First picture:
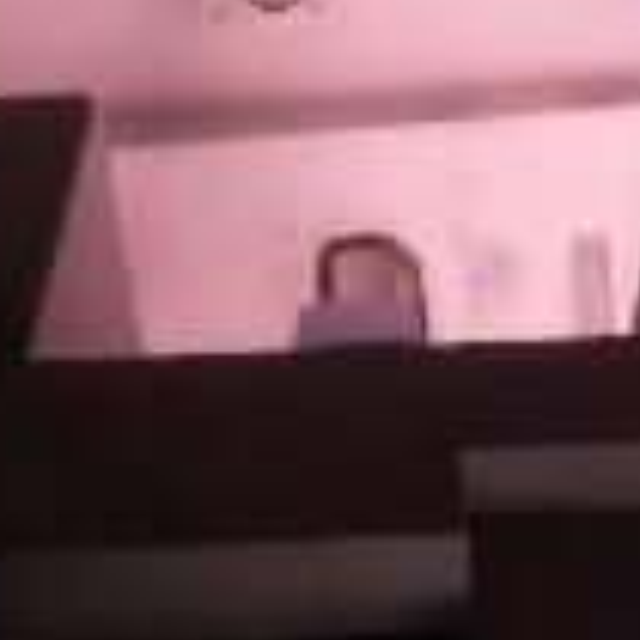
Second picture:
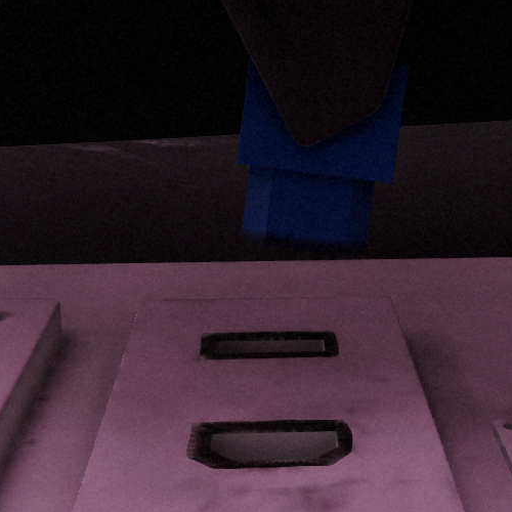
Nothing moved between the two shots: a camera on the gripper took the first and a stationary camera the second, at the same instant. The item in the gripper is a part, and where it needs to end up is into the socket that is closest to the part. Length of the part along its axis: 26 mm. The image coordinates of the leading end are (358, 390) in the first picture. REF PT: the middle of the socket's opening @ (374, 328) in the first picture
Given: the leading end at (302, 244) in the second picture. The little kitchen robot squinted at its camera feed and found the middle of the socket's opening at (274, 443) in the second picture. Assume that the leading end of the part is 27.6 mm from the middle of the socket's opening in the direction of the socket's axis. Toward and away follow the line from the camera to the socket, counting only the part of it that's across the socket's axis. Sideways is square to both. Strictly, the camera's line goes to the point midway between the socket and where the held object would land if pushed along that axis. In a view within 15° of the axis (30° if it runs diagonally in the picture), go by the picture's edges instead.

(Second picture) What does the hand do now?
Swing the part's back end 8° left and 7° closer to the camera, pivoting on its leading end. Move the part 4.3 mm left and 6.2 mm closer to the camera. Then push it straight in.
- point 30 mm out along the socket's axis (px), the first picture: (421, 439)
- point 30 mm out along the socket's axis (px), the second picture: (271, 241)
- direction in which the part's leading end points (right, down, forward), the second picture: [-0.13, 0.98, 0.15]
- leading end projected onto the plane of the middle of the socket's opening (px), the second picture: (303, 423)
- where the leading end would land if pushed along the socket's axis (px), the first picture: (324, 295)
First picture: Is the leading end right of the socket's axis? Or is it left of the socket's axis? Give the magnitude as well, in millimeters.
left, 4.3 mm
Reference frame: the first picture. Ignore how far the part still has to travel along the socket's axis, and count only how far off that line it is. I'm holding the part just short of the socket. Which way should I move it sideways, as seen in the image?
Right.
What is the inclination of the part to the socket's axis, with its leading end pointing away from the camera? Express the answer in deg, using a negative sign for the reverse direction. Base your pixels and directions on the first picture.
+10
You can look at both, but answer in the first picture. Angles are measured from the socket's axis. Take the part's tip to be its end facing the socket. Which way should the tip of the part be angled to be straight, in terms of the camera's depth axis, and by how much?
Toward the camera, 10°
